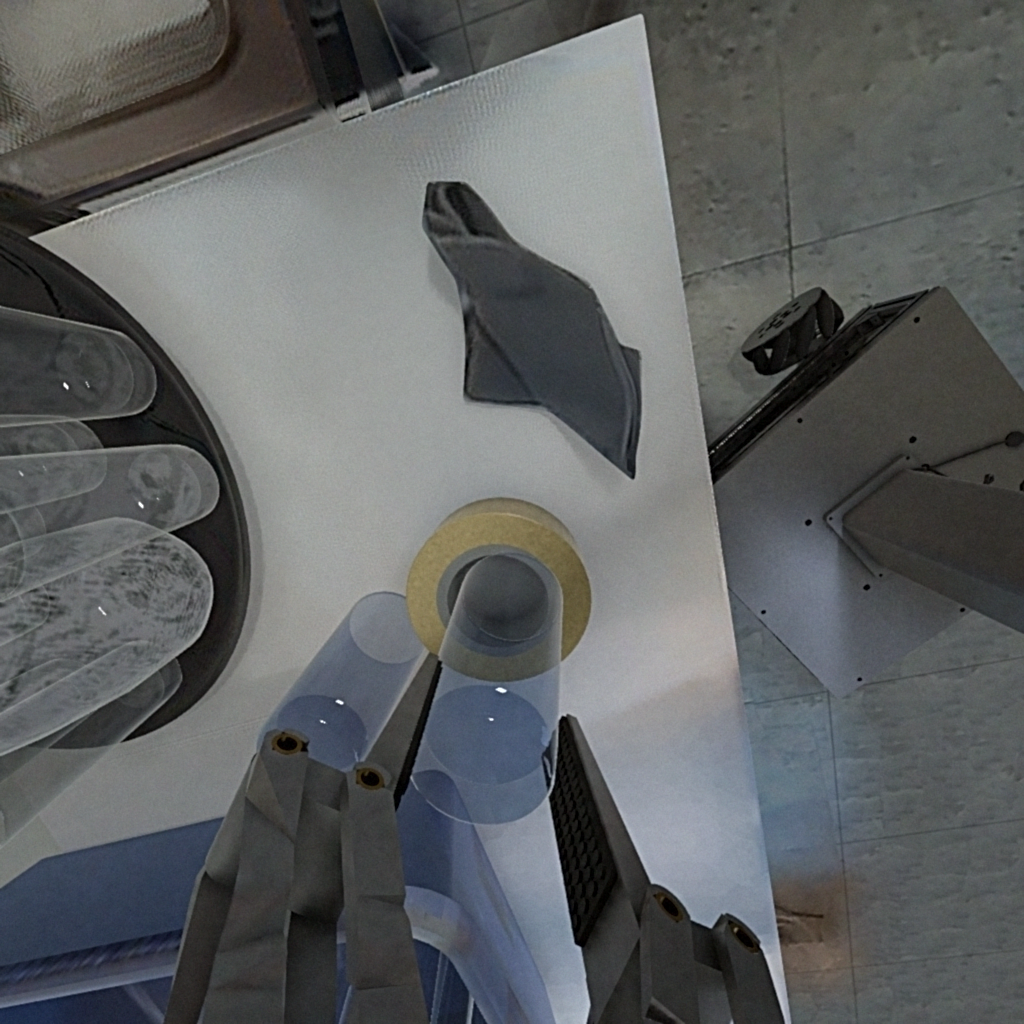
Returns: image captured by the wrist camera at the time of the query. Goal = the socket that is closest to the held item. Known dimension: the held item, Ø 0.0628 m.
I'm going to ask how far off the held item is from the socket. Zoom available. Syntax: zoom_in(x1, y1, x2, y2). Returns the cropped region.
zoom_in(320, 510, 760, 950)
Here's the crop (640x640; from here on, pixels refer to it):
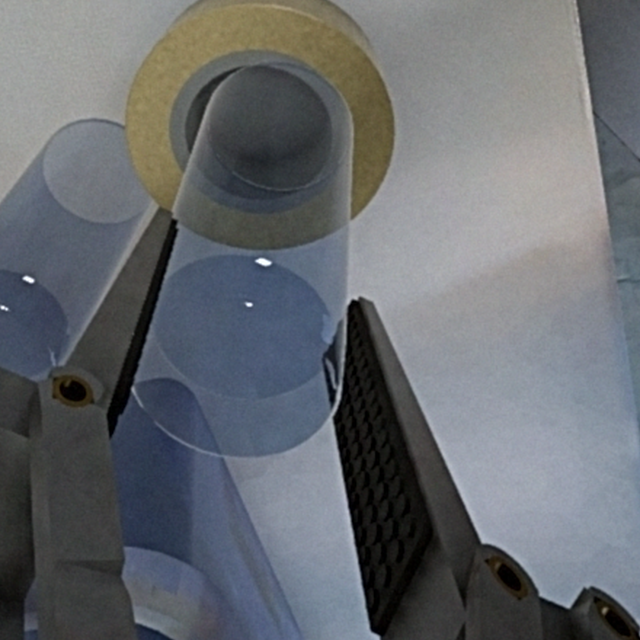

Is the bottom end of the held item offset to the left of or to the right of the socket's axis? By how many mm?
right, 8 mm

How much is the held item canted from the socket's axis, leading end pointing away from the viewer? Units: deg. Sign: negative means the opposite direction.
-4

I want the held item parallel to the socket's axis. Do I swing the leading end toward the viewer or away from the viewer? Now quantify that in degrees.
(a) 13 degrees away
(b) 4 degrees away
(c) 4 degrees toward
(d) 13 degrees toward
b

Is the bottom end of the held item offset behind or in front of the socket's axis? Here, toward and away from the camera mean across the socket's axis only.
in front

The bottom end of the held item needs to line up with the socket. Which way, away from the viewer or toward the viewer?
away
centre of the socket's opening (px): (258, 134)
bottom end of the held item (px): (278, 127)
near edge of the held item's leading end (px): (288, 61)
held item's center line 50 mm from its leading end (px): (265, 200)
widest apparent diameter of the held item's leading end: 147 px
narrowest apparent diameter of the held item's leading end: 129 px
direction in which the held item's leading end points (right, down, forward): [0.09, -0.32, 0.94]
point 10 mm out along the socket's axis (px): (256, 145)
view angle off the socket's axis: 28 degrees
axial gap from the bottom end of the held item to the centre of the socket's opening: 4 mm
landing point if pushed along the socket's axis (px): (279, 123)
